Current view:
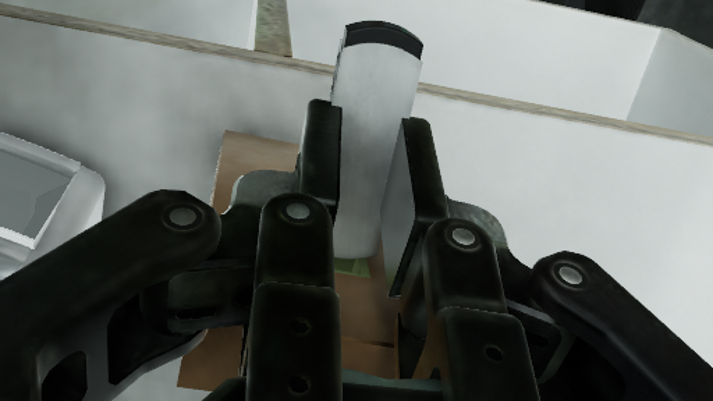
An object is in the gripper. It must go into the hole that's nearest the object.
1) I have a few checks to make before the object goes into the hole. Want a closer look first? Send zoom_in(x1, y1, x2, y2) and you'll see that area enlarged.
zoom_in(170, 60, 510, 400)
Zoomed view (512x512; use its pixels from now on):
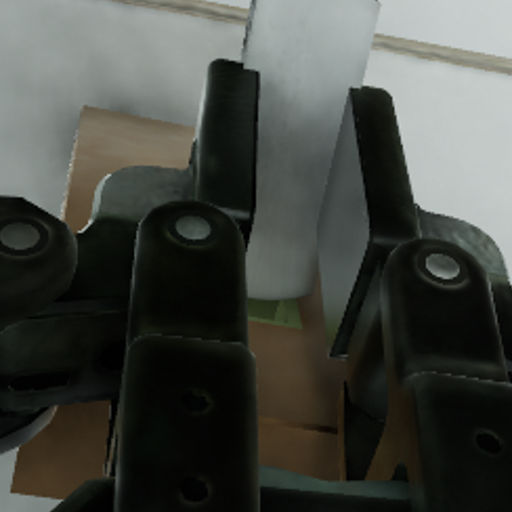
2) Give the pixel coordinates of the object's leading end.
[254, 295]
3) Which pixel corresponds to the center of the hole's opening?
[228, 297]
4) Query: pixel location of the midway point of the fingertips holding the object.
[287, 126]
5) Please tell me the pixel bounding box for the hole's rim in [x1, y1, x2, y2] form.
[171, 273, 287, 322]
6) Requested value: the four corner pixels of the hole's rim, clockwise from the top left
[171, 273], [281, 292], [287, 322], [171, 303]
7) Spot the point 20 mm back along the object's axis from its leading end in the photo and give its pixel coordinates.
[278, 181]
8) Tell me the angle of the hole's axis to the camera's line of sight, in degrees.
62
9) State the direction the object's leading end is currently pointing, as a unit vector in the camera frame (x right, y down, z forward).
[-0.19, 0.90, 0.39]
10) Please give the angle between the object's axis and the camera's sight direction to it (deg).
62
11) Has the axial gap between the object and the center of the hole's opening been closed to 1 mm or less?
yes
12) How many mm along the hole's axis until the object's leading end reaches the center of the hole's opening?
0 mm
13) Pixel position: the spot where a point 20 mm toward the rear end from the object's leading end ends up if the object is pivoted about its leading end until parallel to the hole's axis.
[285, 183]
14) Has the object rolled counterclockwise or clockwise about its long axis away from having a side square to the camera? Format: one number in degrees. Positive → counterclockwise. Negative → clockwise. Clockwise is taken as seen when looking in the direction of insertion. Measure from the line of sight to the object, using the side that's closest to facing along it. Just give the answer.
9
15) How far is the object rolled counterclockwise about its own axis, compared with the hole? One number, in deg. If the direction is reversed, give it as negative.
-1
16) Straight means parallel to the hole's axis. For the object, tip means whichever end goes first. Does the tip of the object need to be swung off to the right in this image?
No.
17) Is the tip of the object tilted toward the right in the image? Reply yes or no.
yes
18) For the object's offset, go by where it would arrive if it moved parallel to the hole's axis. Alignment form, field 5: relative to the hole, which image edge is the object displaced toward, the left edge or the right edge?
Right edge
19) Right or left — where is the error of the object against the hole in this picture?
Right
